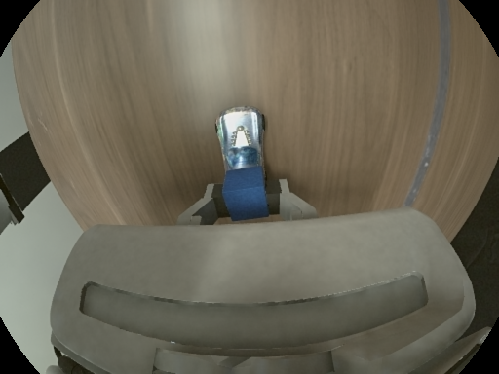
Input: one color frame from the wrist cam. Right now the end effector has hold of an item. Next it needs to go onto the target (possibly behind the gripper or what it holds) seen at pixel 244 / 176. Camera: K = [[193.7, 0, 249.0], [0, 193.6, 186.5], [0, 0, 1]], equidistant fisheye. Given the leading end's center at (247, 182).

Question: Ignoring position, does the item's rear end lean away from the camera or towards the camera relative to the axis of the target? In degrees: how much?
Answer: 0°
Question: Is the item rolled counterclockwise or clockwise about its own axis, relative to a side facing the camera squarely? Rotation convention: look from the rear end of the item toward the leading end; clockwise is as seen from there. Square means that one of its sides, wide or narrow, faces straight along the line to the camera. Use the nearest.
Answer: Counterclockwise
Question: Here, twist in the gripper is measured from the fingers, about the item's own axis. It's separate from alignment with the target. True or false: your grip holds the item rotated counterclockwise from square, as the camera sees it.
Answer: True
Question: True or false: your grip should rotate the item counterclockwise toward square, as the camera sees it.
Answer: False
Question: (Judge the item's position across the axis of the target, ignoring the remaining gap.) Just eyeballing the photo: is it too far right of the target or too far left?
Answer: It's too far right.
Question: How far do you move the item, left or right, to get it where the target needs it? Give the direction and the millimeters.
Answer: 2 mm left
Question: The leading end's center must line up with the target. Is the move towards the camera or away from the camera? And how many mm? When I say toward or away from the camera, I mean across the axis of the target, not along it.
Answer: Towards, 4 mm
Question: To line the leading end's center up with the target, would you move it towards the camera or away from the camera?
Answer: Towards
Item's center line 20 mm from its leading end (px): (246, 200)
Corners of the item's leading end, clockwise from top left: (225, 170), (261, 164), (266, 193), (234, 198)
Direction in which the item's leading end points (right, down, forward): [0.00, -0.59, 0.81]
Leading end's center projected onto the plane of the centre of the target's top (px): (247, 181)
